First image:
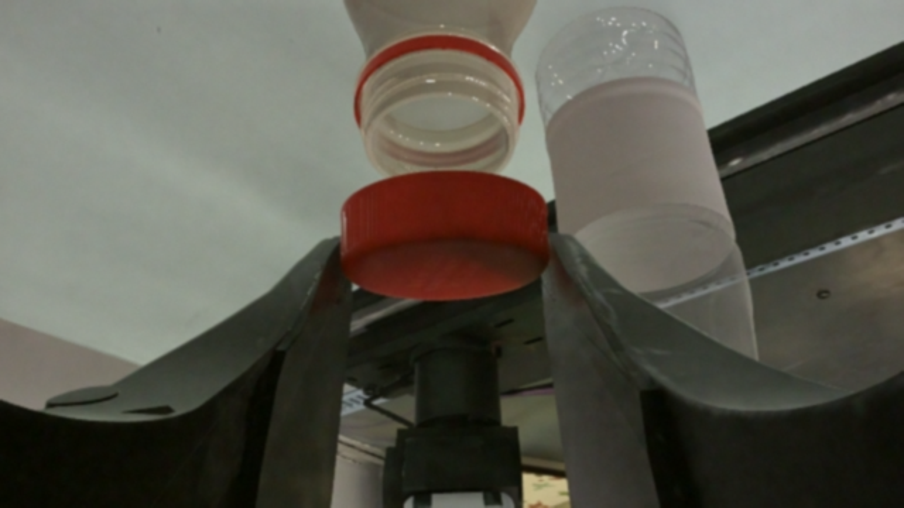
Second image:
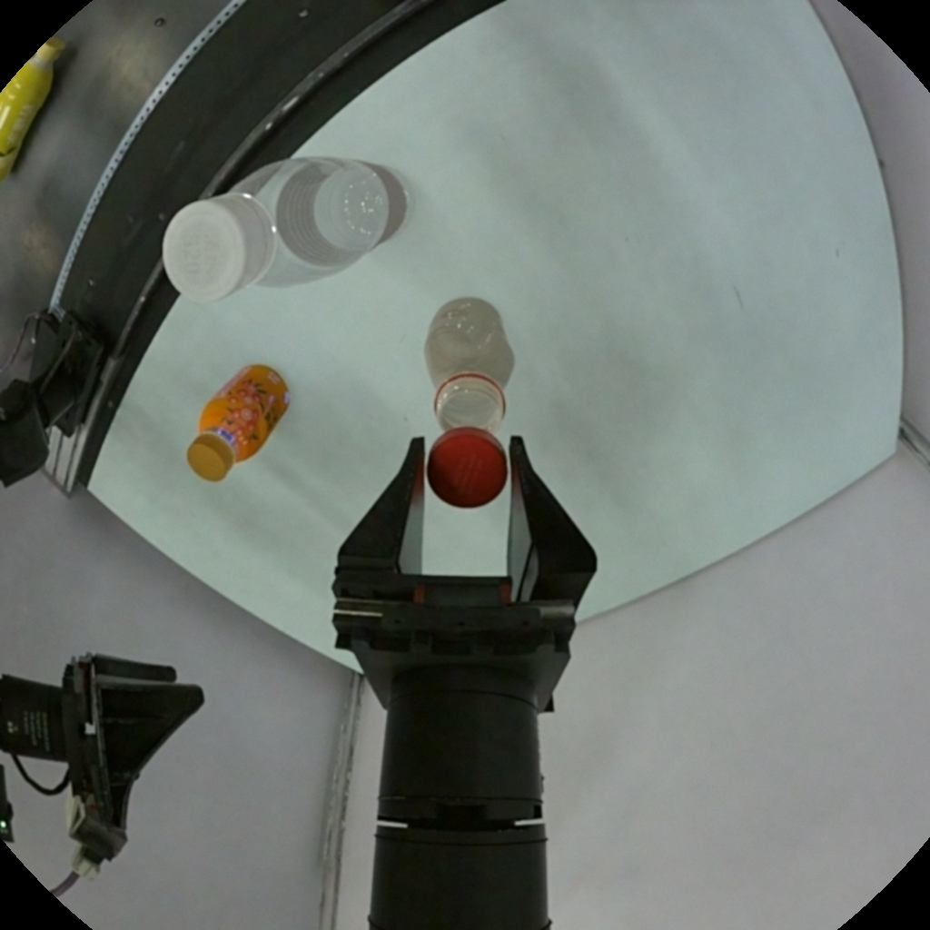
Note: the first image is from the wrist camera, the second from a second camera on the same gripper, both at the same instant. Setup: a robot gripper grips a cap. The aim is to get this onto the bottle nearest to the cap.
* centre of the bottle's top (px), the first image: x=440, y=147
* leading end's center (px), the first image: x=443, y=215
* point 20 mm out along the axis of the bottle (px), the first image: x=441, y=219
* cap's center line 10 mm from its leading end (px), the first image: x=445, y=263
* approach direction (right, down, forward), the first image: [-0.02, -0.84, 0.55]
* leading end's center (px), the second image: x=467, y=464
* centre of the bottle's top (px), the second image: x=469, y=418
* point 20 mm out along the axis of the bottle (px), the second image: x=469, y=440
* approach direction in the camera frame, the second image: [0.02, -0.63, 0.78]
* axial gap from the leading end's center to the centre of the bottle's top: 26.4 mm
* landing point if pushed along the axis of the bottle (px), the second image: x=468, y=433
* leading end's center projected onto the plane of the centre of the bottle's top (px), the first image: x=442, y=116
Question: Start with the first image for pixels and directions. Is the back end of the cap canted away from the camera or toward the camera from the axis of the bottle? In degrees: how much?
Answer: 13.5° away
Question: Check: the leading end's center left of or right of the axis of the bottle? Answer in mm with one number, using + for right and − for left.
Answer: 0.6
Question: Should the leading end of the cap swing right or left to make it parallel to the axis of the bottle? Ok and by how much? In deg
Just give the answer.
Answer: 0.7° right
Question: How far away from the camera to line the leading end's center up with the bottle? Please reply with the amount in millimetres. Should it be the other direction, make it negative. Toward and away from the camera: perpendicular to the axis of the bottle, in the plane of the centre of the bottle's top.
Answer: 10.1
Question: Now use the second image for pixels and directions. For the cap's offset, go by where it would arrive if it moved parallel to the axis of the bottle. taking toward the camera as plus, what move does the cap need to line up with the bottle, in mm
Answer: +10.1 mm
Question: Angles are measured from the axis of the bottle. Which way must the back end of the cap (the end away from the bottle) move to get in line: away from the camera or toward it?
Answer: Away from the camera
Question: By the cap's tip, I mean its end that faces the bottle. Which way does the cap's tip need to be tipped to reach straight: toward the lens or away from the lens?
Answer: Toward the lens, by 13.5°.
